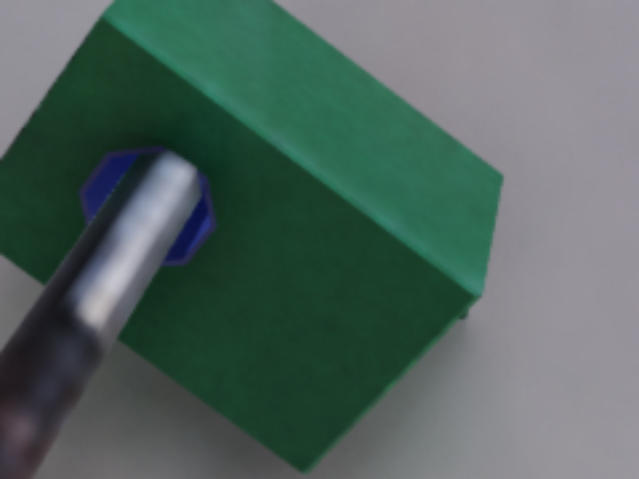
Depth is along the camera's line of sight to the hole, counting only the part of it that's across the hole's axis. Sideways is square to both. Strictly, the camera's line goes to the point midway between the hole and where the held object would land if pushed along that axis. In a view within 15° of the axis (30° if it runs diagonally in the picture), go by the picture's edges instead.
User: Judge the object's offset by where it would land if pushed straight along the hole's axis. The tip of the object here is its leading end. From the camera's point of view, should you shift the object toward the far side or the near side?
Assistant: The far side

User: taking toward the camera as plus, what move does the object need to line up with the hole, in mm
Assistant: -4.2 mm
